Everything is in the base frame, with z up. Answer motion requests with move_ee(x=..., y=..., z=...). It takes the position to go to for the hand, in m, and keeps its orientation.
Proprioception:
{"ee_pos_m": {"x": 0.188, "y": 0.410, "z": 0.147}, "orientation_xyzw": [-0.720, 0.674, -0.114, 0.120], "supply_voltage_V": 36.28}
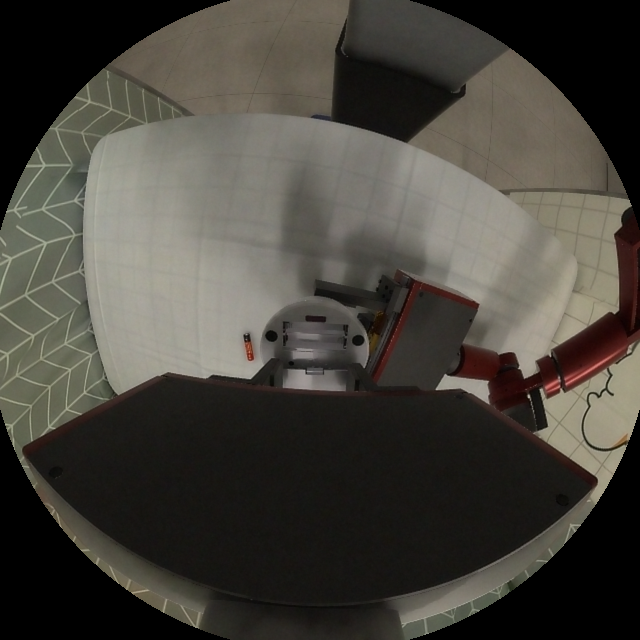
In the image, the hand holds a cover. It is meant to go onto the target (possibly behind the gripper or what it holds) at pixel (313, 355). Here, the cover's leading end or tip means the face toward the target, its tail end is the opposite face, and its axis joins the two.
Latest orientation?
[-0.720, 0.674, -0.114, 0.120]
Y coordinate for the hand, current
0.410 m
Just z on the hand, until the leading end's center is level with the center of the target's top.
move_ee(x=0.188, y=0.410, z=0.142)
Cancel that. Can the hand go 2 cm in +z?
move_ee(x=0.188, y=0.410, z=0.167)
